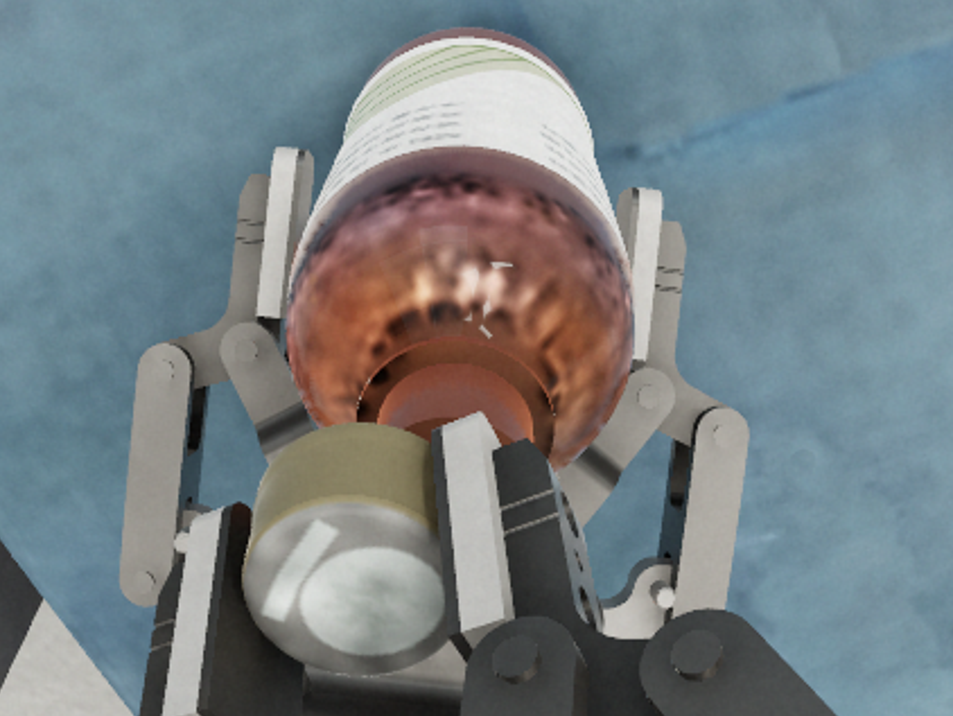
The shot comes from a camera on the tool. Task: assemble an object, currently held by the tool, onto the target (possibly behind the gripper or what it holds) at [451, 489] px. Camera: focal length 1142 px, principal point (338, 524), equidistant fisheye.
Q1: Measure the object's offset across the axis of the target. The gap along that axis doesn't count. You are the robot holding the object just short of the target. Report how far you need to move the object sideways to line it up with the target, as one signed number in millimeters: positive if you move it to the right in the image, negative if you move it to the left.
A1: +11.9 mm
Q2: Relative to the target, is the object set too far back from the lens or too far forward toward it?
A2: Too far forward toward the lens, 1.4 mm.
